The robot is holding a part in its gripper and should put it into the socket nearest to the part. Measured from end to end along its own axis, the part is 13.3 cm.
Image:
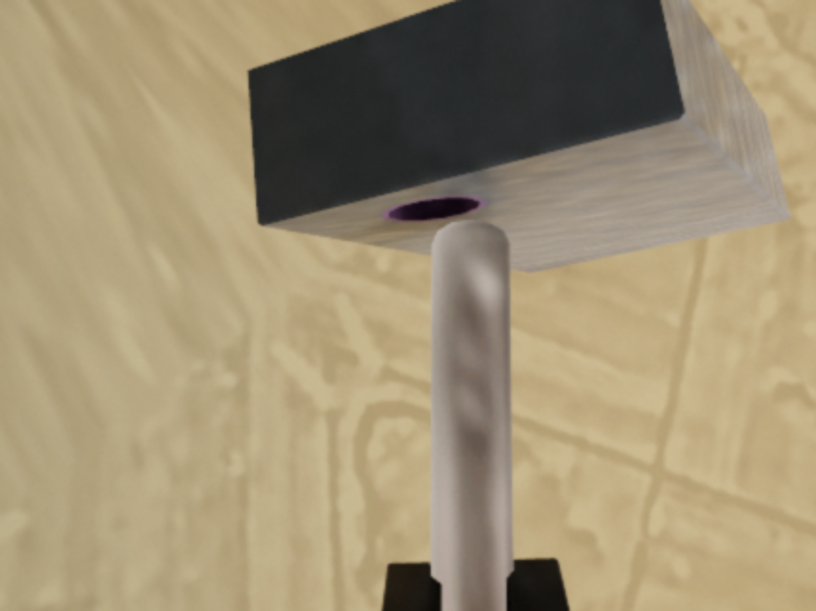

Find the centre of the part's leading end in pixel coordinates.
(469, 219)
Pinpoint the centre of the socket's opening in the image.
(434, 209)
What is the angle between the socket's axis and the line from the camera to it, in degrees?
78 degrees
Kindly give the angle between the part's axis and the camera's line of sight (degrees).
85 degrees
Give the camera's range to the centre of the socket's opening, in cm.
13.8 cm
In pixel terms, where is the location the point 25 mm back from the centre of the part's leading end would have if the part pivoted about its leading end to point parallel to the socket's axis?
(492, 385)
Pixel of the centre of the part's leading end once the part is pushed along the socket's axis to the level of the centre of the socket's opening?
(468, 207)
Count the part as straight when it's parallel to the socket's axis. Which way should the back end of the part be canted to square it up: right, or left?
It should be canted right.
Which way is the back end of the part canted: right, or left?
It's canted left.
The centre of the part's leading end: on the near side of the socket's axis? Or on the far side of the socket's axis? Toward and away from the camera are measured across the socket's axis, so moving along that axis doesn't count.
far side
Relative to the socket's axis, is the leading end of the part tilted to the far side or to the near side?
near side
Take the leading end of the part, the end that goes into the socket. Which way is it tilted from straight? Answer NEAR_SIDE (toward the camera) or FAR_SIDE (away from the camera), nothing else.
NEAR_SIDE
